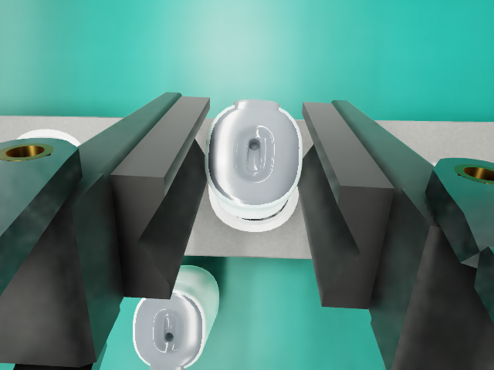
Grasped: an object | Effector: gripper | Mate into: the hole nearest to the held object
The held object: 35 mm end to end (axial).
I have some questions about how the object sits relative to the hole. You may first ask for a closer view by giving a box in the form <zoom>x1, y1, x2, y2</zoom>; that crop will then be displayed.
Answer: <zoom>160, 110, 330, 280</zoom>
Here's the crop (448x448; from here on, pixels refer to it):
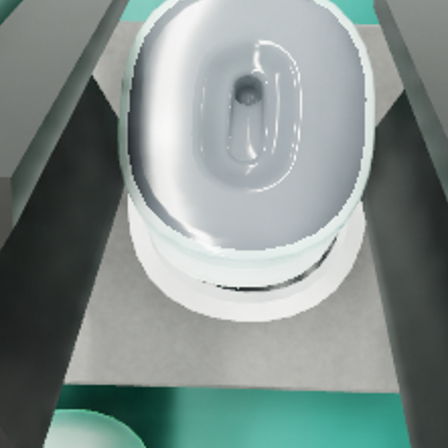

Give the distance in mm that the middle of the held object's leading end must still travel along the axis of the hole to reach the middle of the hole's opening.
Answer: Unclear from nearly end-on: about 0 to 13 mm. A side view would settle it.
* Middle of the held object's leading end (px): [243, 174]

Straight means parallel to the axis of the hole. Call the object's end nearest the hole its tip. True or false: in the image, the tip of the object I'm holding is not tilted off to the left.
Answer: False

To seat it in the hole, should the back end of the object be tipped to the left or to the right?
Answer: left
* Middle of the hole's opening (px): [247, 190]

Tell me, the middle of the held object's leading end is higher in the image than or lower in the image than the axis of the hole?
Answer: Higher

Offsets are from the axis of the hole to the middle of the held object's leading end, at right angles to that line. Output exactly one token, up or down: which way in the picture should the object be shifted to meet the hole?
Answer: down

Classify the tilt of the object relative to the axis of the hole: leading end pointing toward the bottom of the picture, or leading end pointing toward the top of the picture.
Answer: Down

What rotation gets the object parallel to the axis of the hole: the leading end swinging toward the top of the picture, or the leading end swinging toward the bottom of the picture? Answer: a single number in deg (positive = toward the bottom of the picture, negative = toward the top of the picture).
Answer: -10
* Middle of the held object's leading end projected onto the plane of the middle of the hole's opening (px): [244, 174]
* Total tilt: 10°
